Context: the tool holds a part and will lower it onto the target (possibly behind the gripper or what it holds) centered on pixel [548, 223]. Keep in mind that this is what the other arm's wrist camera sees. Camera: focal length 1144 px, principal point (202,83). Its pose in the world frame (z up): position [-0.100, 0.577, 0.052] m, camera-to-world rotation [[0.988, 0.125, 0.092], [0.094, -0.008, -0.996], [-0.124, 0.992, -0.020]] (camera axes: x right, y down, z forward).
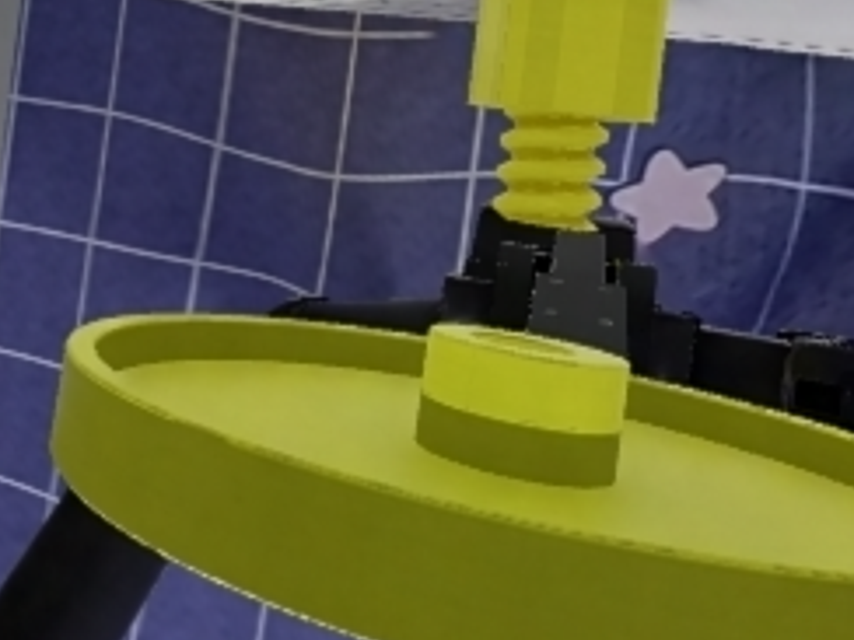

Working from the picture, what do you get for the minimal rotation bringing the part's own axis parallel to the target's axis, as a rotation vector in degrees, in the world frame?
[3, 2, 0]

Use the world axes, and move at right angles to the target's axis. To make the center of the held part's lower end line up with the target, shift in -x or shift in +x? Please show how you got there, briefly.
Move right ≈ 1.3 mm, along [0.92, 0.38, 0.00]
Move away from the camera ≈ 2.3 mm, along [0.38, -0.92, 0.00]
x: 1.3 × 0.92 + 2.3 × 0.38 = 2.1 mm
Answer: +x

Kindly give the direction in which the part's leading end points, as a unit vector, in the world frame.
[0.03, -0.05, -1.00]

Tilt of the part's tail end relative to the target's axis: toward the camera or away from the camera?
toward

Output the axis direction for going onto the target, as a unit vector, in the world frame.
[0.00, 0.00, -1.00]

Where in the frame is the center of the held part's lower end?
(527,343)

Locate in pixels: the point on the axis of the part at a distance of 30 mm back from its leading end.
(508,485)

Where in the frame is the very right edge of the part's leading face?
(629,362)

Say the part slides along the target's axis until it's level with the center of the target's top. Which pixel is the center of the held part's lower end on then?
(541,222)

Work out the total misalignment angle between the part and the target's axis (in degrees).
4°
